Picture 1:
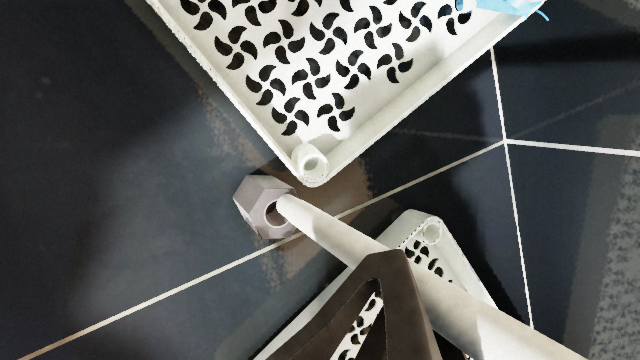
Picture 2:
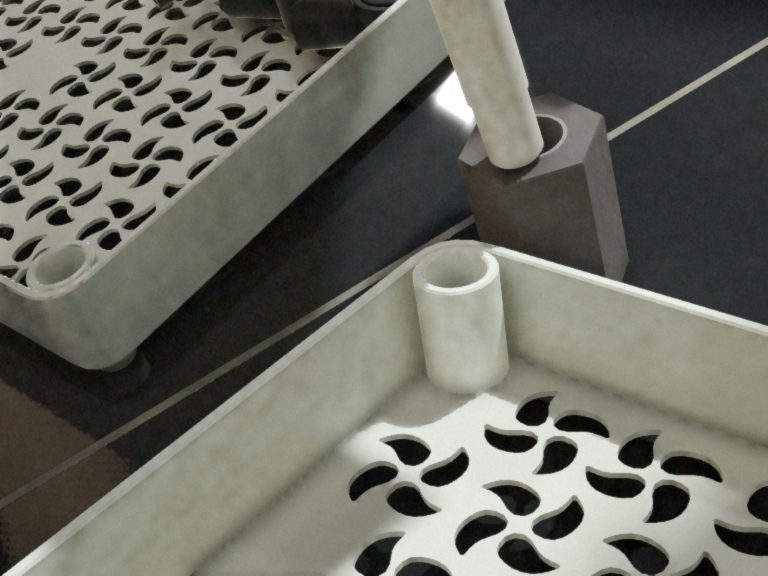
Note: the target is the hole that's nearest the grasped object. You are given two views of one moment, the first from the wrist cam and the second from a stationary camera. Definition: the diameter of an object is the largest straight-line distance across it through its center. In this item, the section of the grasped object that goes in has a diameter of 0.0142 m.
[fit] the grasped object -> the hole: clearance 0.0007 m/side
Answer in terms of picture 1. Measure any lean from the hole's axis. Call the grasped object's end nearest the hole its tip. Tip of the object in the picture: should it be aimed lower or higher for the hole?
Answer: lower

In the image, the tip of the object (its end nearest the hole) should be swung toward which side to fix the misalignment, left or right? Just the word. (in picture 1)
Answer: right

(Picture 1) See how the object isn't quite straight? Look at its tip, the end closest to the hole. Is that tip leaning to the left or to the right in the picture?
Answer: Left

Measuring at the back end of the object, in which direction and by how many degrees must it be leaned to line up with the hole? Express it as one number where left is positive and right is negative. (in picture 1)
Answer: +4°

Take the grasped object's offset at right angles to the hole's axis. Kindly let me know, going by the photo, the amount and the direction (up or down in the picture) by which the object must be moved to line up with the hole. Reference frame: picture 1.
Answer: Down, 5 mm

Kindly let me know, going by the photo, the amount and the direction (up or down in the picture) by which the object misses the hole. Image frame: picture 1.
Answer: Up, 5 mm

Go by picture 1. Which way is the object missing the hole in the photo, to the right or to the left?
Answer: It's missing it to the right.
